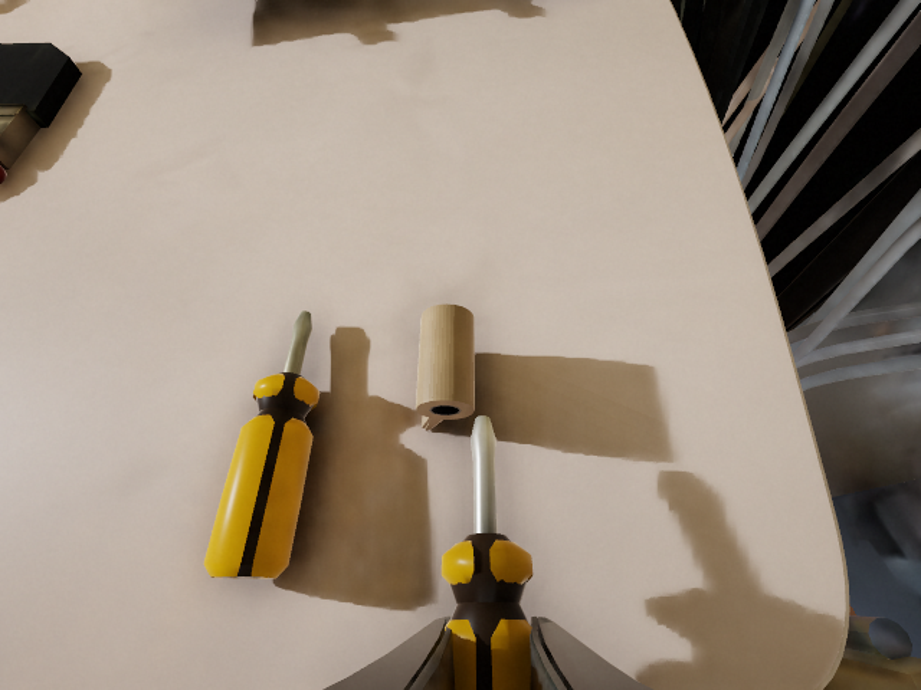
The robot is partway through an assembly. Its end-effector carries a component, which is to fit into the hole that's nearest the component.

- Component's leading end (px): [482, 418]
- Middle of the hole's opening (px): [445, 410]
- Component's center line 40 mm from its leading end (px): [489, 633]
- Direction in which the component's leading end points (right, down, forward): [0.00, -0.82, 0.57]
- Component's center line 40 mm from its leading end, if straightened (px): [486, 632]
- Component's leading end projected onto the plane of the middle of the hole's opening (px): [482, 404]
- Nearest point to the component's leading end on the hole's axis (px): [444, 424]

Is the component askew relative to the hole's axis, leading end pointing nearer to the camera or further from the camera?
Further

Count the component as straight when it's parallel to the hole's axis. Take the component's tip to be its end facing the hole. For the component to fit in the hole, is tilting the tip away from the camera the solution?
No

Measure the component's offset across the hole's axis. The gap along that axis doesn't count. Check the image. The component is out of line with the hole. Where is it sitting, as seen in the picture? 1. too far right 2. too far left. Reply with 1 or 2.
1

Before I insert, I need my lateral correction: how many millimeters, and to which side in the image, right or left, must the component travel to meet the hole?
8.6 mm, left

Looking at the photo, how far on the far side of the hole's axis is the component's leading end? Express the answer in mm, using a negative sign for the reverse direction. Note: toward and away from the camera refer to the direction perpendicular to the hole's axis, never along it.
-4.3

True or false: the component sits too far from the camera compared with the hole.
False
